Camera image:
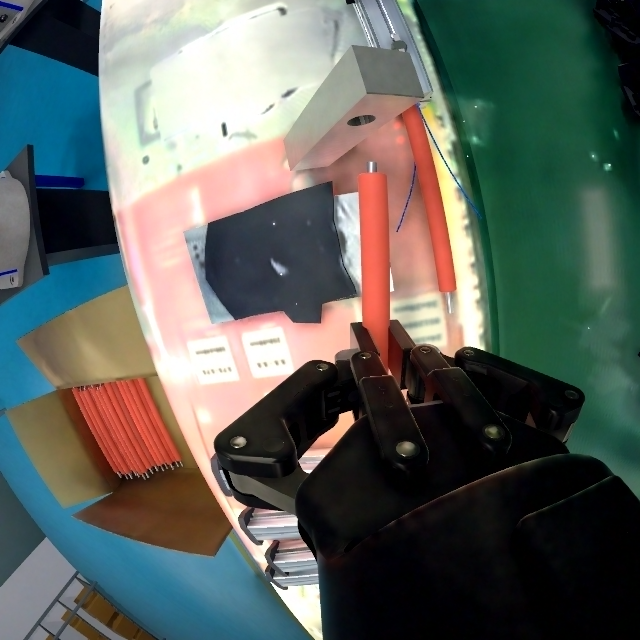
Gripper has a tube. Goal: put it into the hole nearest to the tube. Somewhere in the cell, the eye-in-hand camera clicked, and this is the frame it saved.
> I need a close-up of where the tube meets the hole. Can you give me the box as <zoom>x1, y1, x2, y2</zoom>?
<zoom>260, 90, 460, 290</zoom>
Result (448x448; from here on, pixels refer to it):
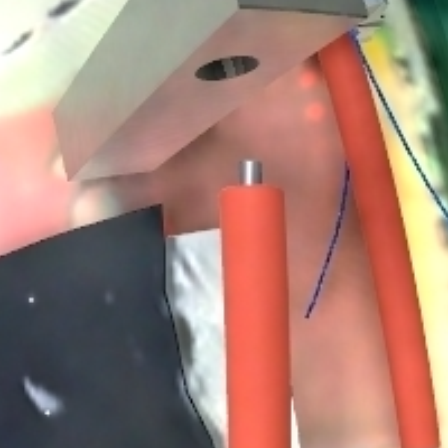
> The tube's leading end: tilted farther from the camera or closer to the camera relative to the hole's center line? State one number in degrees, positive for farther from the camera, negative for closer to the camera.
0
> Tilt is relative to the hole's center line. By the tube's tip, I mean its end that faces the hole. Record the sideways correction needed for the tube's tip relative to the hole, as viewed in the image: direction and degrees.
Left, 10°
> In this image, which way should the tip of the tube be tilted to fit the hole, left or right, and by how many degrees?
Left, 10 degrees
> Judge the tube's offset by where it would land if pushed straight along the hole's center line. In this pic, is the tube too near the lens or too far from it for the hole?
Too near
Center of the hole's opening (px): (227, 68)
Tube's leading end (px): (249, 161)
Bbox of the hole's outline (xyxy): [195, 55, 259, 80]
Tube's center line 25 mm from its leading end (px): (255, 270)
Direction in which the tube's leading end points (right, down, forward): [-0.05, -0.96, -0.28]
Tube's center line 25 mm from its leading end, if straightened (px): (274, 268)
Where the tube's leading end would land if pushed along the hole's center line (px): (224, 63)
